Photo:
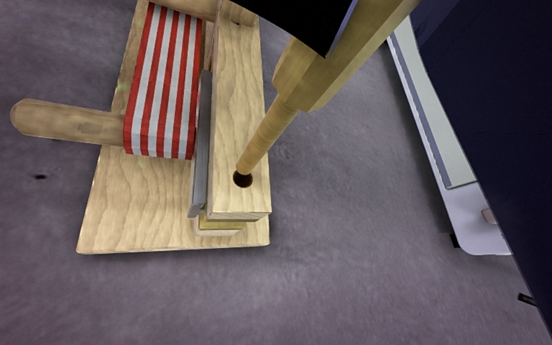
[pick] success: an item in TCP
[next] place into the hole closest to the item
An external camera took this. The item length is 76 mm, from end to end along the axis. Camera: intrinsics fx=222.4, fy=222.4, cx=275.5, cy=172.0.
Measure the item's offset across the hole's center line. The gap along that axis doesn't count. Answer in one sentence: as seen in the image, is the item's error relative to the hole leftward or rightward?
Its error is leftward.
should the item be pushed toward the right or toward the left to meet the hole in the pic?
toward the right
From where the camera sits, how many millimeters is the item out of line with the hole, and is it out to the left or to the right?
1.2 mm, to the left
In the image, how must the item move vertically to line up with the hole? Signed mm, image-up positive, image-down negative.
-2.2 mm
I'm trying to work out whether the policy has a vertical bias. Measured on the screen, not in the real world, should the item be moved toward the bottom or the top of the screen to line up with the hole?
Bottom
